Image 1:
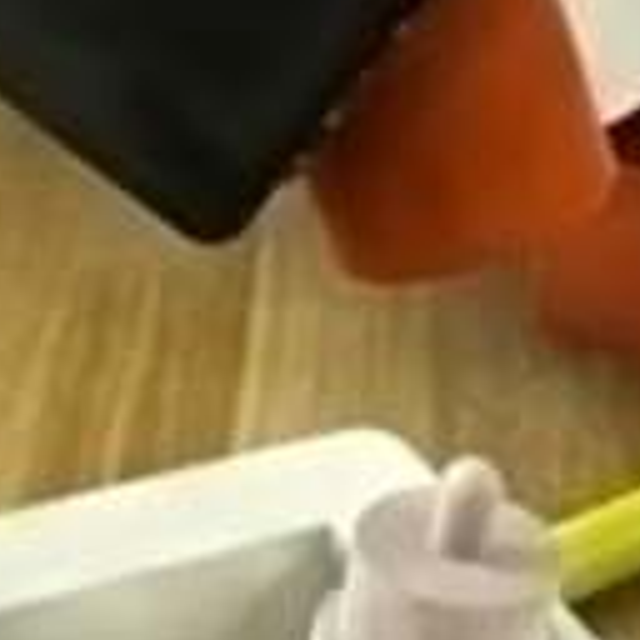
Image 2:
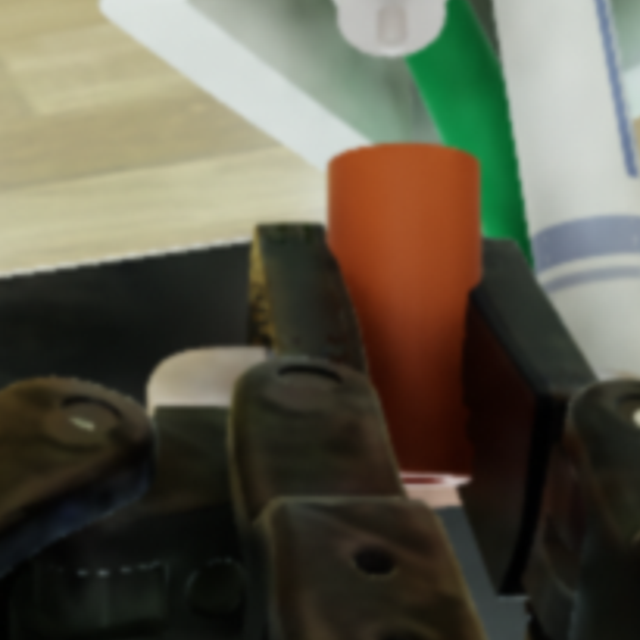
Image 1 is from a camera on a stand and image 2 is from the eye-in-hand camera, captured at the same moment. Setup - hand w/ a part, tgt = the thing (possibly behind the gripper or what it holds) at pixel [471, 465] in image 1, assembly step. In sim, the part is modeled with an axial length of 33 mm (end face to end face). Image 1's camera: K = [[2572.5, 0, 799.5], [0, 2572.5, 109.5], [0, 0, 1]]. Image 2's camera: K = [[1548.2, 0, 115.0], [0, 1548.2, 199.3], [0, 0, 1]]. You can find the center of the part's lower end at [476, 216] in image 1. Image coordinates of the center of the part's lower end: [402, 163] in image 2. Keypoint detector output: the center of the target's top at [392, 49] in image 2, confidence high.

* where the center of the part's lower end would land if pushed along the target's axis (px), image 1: [465, 467]
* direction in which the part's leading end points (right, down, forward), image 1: [0.27, 0.90, 0.34]
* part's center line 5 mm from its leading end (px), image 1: [446, 132]
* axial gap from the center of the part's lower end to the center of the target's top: 0.016 m
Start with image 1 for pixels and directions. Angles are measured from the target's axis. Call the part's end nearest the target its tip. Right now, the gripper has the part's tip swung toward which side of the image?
Right
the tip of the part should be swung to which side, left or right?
left
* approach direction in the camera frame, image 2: [0.05, -0.81, 0.58]
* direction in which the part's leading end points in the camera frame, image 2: [0.04, -0.97, 0.26]
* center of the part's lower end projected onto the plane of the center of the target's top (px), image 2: [394, 50]
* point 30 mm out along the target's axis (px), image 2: [407, 275]
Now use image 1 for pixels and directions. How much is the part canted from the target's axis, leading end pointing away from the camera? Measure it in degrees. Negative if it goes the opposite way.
-6
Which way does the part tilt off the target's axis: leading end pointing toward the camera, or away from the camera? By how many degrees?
toward, 6°
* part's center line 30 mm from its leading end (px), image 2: [404, 451]
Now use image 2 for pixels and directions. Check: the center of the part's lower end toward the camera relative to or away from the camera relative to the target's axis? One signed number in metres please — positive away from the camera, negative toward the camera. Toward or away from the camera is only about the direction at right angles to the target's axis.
0.000
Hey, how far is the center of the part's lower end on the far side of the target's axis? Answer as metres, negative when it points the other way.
0.000
